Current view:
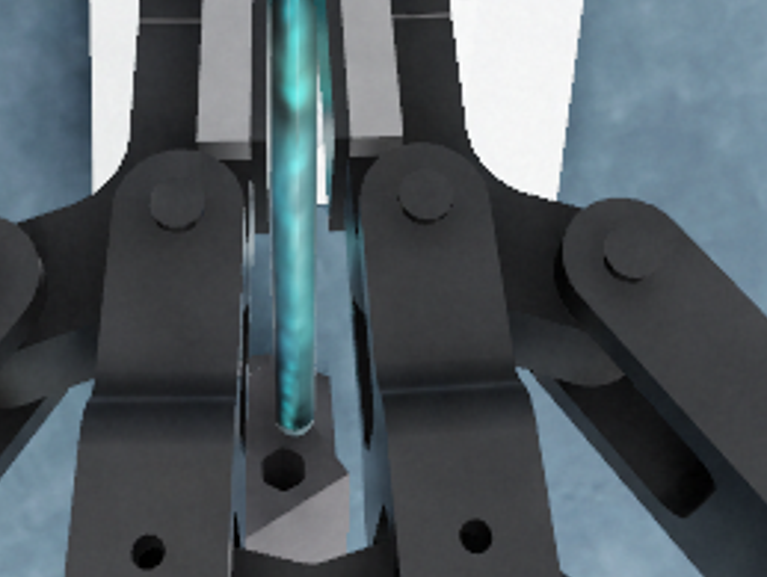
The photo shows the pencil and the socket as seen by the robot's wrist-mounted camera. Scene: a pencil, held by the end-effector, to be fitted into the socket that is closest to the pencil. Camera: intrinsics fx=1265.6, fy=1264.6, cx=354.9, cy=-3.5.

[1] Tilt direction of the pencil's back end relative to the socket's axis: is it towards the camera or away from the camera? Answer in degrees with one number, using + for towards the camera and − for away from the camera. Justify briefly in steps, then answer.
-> If it were straight, the pencil would be seen about 32° from end-on
It's seen about 31° from end-on
Its back end leans 32 - 31 = 1° towards the camera, so its leading end points away from the camera
Final answer: 1
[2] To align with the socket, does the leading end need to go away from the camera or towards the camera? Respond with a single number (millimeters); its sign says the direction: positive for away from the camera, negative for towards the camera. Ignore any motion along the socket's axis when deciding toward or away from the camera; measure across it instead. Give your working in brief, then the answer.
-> Leading end at [294, 421], socket at [283, 469]
Gap along the axis ≈ 3.1 mm
Pushed straight in, it lands at [294, 431]
Its miss has a component of 37.9 px away from the camera
Scale that way ≈ 5.12 px/mm
Offset = 37.9 / 5.12 = 7.4 mm
Final answer: -7.4
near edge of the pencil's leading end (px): [294, 438]
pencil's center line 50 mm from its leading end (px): [293, 241]
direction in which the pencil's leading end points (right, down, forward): [-0.03, 0.76, 0.65]
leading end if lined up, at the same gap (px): [283, 459]
